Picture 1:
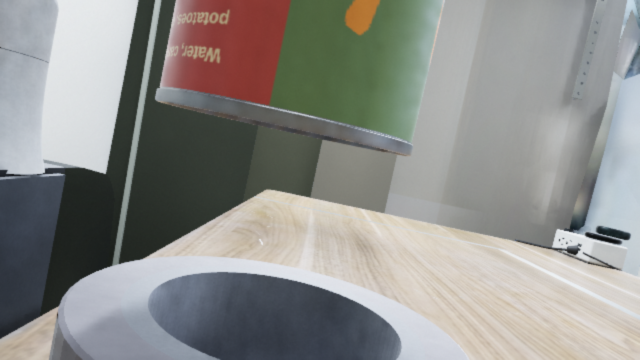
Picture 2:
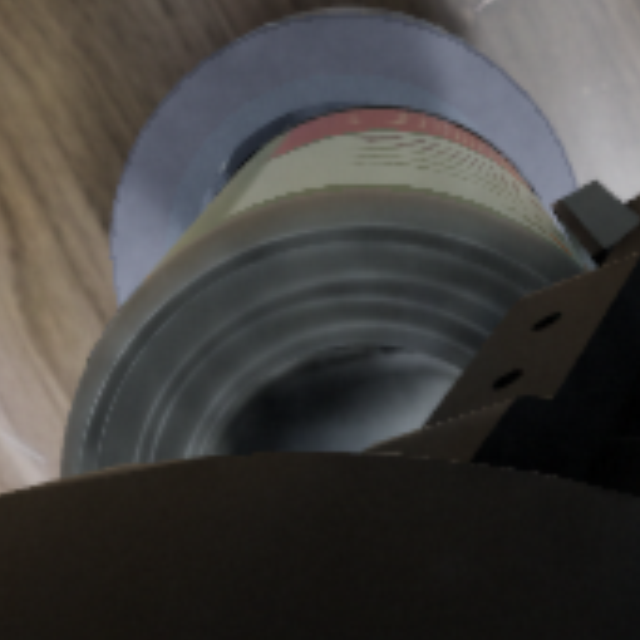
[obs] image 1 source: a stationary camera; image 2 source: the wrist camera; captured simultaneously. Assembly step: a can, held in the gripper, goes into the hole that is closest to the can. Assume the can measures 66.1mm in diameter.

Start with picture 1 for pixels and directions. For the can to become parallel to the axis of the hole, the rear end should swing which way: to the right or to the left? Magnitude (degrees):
0°

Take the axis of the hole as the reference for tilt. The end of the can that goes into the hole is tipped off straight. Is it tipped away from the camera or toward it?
away

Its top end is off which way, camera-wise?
Toward the camera.

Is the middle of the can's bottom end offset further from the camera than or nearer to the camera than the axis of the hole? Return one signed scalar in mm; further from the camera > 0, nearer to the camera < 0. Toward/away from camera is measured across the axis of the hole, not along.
-1.0
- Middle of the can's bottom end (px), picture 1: [286, 130]
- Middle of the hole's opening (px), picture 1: [278, 312]
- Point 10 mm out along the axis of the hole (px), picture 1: [285, 276]
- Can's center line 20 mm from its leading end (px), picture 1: [302, 54]
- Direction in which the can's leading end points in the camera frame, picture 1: [-0.21, 0.97, 0.07]
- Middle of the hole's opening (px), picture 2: [347, 255]
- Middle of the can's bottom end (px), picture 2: [376, 287]
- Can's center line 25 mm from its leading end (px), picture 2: [375, 322]
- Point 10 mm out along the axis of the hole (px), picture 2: [346, 266]
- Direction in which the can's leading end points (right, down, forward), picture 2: [0.04, -0.21, 0.98]
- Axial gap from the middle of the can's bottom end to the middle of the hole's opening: 48.8 mm
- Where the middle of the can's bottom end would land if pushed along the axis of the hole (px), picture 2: [375, 232]
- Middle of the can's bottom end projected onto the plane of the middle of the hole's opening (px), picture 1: [249, 308]

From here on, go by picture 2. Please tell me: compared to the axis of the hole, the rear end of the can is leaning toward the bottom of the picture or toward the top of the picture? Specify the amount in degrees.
1° up

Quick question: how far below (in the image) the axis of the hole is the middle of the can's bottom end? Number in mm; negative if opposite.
-5.2

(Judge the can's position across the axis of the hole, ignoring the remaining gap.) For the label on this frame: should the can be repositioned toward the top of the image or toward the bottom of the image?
Bottom
